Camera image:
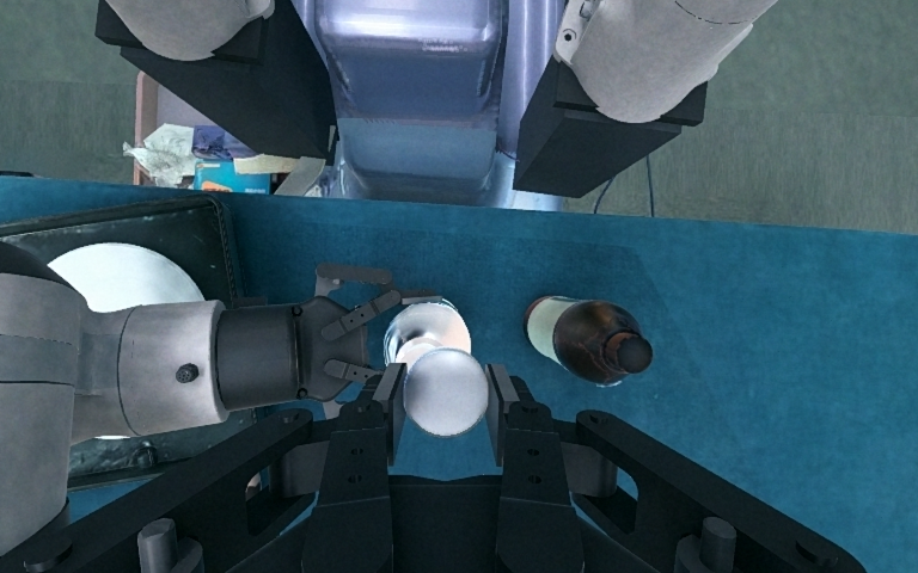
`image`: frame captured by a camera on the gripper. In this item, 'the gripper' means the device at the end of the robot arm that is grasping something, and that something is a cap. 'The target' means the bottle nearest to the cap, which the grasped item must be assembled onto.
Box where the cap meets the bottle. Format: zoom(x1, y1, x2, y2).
zoom(350, 300, 510, 460)
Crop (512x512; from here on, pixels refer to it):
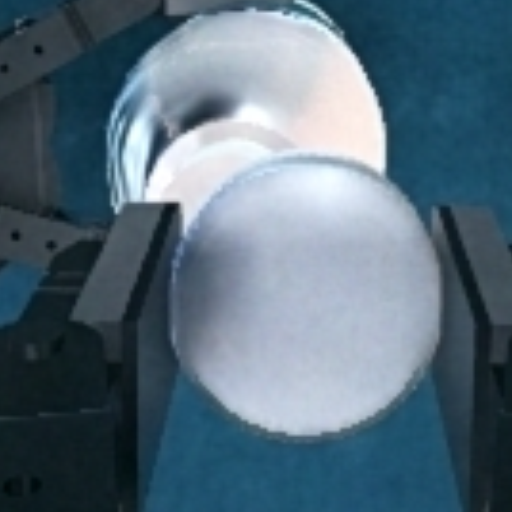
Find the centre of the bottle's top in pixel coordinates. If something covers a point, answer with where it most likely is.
(228, 229)
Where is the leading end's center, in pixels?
(306, 269)
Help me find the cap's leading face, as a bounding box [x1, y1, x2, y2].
[183, 147, 428, 390]
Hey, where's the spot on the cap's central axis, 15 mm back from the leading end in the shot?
(306, 303)
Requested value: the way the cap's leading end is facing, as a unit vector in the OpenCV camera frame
[-0.03, -0.01, 1.00]
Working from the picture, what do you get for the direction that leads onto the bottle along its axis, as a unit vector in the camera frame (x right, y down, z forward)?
[-0.04, 0.00, 1.00]
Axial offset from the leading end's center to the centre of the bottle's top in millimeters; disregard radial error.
Can't tell exactly when looking along the axis: probably 38 to 60 mm. A side view would help.
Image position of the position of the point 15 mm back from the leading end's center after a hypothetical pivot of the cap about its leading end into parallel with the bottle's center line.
(307, 301)
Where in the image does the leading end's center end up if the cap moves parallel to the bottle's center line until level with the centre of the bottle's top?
(304, 202)
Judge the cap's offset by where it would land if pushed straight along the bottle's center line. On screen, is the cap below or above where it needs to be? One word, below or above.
above
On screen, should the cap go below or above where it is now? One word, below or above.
below
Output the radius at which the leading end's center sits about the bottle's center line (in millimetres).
13.4 mm
